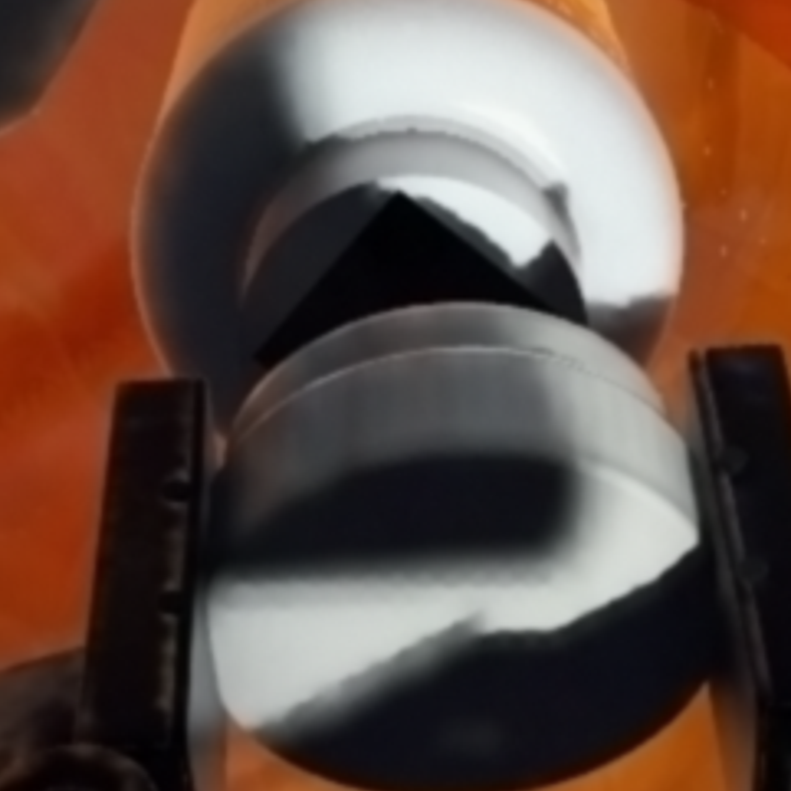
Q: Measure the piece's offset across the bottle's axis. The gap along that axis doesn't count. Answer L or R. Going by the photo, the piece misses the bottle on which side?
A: R

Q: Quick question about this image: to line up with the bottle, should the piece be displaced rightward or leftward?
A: It should be displaced leftward.

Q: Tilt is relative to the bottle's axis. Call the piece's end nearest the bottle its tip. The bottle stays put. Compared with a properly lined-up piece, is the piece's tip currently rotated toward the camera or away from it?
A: The tip is rotated 20.8° toward the camera.

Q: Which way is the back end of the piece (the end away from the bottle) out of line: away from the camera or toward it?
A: Away from the camera

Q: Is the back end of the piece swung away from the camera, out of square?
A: Yes
